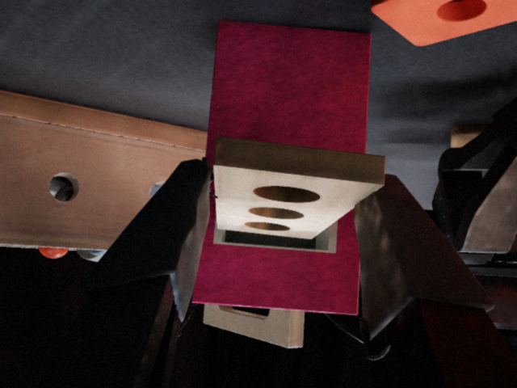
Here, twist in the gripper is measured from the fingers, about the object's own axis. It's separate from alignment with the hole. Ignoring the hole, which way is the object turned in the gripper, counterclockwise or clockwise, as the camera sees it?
It's turned clockwise in the gripper.
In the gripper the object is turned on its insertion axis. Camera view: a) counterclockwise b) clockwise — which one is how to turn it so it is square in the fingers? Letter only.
a
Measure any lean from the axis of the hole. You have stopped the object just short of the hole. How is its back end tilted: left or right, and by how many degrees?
Right, 2°
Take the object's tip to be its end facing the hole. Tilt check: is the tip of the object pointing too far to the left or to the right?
left
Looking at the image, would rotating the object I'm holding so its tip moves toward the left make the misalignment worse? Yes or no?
Yes
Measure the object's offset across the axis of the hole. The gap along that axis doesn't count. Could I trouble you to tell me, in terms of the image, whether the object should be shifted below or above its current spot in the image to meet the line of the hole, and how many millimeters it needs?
Below, 1 mm
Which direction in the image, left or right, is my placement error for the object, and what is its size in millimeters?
Left, 3 mm
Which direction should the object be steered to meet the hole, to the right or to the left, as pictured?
It should be steered to the right.
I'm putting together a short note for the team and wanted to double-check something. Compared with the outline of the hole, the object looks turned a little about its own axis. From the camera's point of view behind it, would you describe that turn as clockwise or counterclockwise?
Clockwise
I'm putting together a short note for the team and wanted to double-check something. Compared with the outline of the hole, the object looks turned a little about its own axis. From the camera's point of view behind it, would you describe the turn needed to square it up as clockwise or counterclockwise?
Counterclockwise
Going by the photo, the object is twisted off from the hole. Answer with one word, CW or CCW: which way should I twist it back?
CCW
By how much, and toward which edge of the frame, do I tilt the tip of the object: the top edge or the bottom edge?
5° toward the top edge
